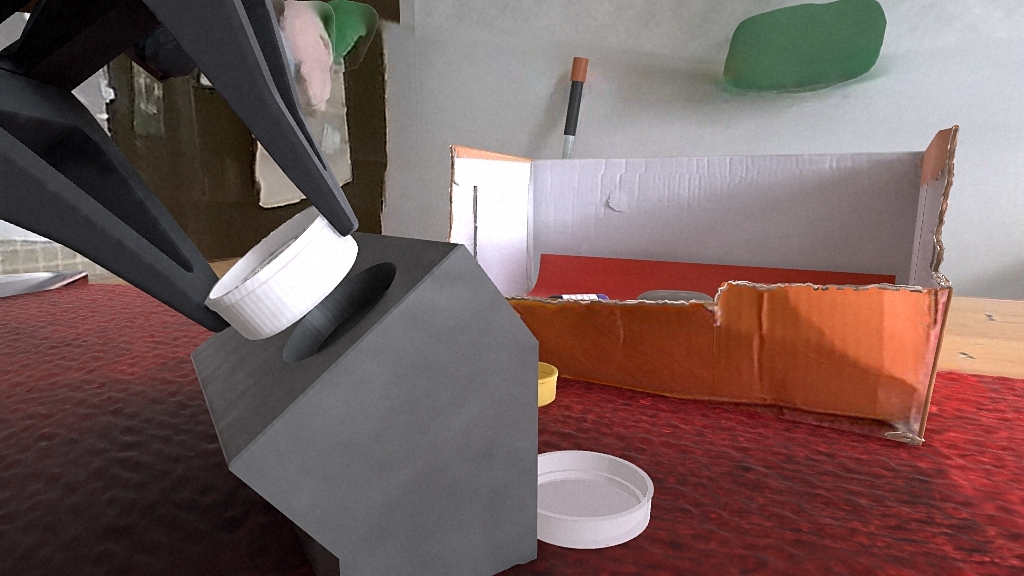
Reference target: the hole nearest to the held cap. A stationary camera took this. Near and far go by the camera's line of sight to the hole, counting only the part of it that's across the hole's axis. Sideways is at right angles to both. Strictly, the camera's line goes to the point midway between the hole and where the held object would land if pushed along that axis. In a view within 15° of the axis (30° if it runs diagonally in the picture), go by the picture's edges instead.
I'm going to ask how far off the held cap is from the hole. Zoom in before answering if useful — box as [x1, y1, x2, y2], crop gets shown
[250, 170, 500, 420]
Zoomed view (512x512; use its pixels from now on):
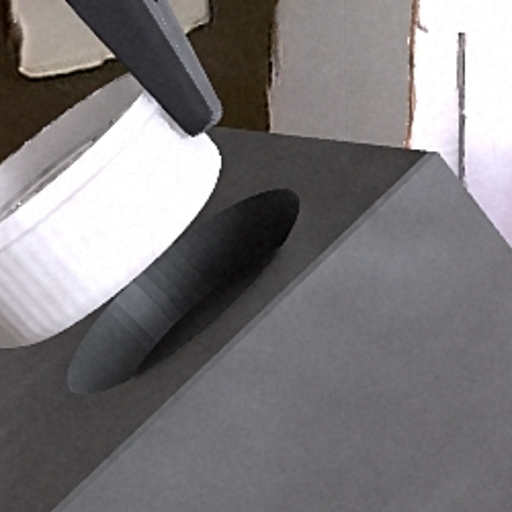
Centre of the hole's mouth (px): (183,285)
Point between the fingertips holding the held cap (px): (85,221)
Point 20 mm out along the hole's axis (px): (66,160)
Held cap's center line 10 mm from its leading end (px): (54,188)
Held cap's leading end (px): (115,251)
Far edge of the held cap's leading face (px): (95,228)
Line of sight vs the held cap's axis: 77 degrees
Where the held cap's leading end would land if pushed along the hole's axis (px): (162,301)
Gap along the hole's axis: 8.2 mm
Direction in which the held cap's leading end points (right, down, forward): [0.55, 0.72, 0.42]
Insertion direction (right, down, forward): [0.54, 0.72, 0.42]
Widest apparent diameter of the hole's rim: 298 px
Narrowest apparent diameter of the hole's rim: 84 px
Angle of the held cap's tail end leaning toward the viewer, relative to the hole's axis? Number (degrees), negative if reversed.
0
